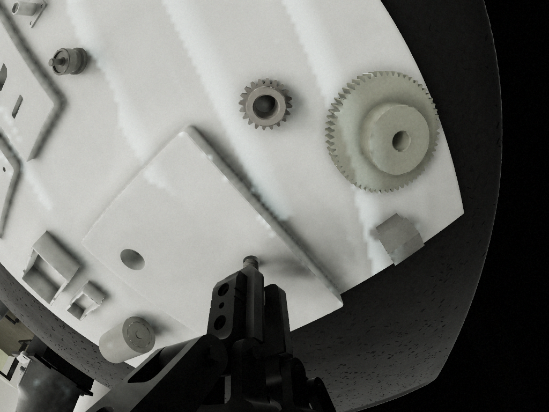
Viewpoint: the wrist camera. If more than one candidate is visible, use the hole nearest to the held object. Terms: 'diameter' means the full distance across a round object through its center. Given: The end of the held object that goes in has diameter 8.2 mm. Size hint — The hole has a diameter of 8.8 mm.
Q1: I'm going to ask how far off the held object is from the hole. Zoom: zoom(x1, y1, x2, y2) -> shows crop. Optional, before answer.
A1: zoom(210, 200, 310, 300)
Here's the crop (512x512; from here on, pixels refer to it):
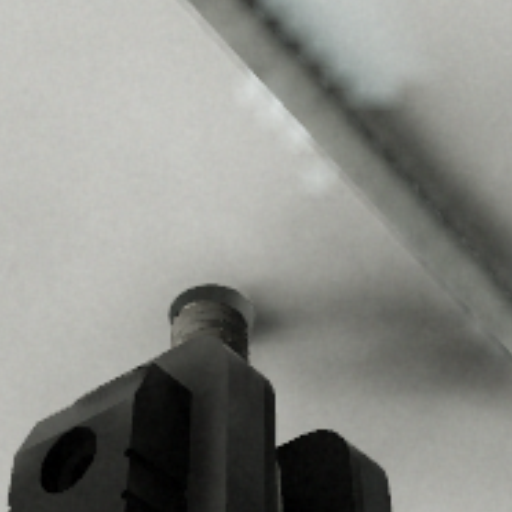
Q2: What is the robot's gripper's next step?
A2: It's lined up and straight, so push it straight in.
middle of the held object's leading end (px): [209, 325]
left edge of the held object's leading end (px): [170, 325]
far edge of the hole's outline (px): [211, 347]
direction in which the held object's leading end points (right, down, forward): [-0.08, -0.51, 0.86]
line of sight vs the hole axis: 42°
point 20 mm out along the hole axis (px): [209, 453]
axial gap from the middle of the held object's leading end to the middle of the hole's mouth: 1.3 mm
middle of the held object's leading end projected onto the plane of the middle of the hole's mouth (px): [209, 317]
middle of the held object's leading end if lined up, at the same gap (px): [211, 325]
